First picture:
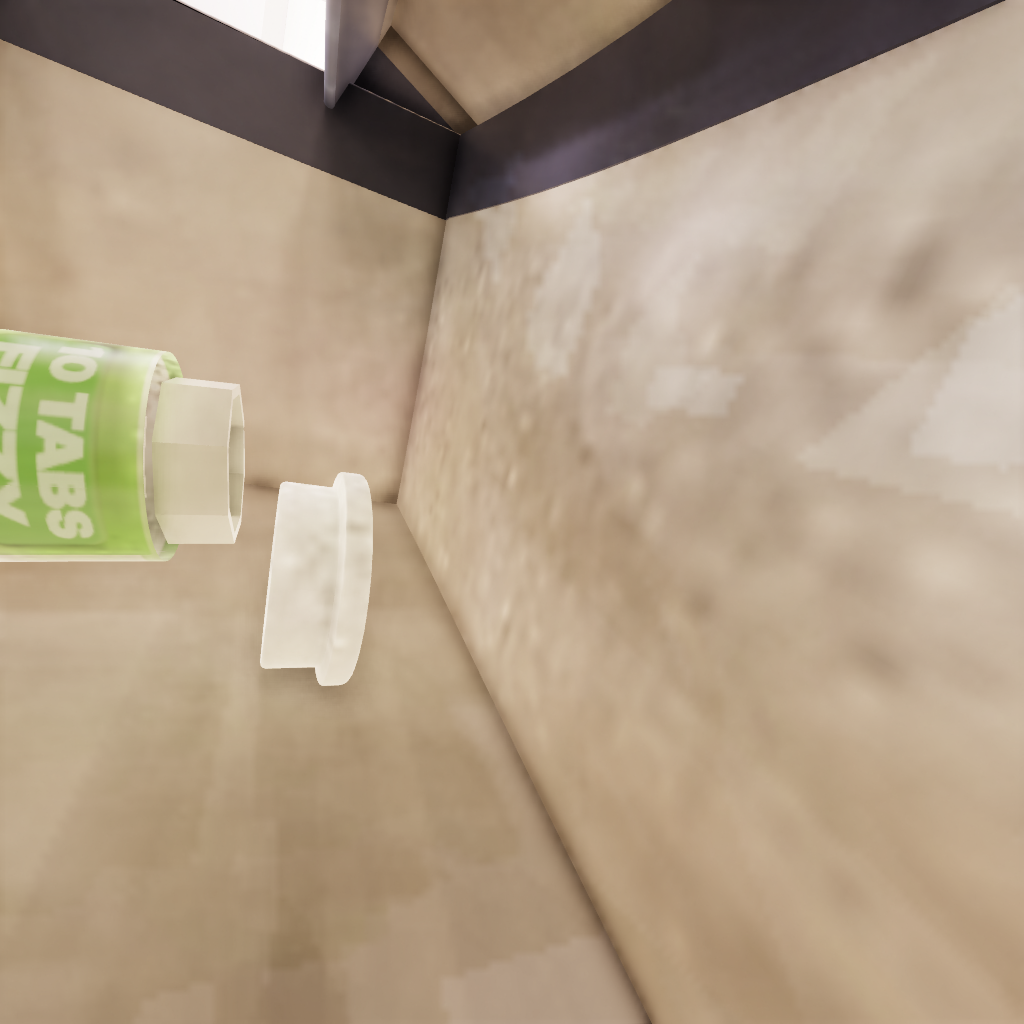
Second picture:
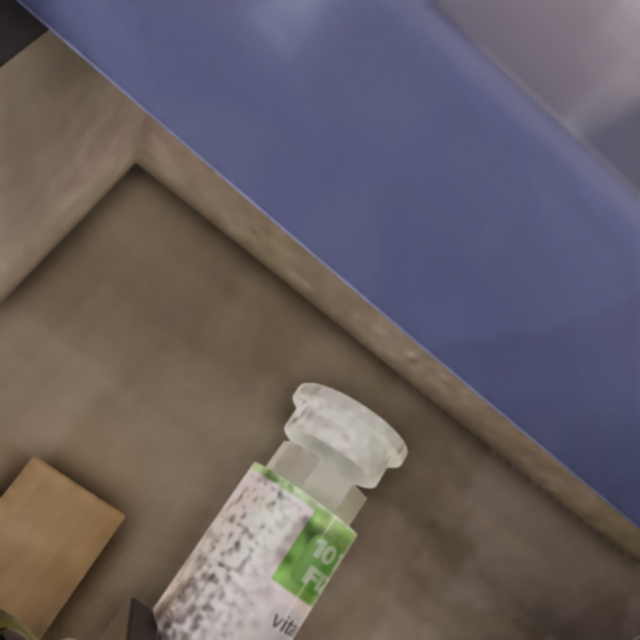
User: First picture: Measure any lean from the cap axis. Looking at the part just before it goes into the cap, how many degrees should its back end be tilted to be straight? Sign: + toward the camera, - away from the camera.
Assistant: +2°

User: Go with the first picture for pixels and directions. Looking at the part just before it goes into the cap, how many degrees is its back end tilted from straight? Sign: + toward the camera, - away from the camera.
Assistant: -2°

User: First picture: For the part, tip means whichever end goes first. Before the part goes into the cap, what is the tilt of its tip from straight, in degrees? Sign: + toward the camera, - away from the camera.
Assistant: +2°

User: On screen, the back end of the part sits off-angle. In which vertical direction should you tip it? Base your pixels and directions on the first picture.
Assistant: Up

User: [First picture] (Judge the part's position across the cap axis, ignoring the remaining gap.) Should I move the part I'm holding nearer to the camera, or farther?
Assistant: I should move it farther.

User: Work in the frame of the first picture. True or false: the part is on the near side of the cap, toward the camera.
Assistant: True

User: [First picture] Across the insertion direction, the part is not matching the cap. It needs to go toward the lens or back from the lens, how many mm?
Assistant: Back from the lens, 2.1 mm.

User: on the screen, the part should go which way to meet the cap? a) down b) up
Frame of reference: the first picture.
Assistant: a

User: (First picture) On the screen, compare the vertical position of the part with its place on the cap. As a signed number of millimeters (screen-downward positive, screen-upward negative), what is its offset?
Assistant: -16.3 mm
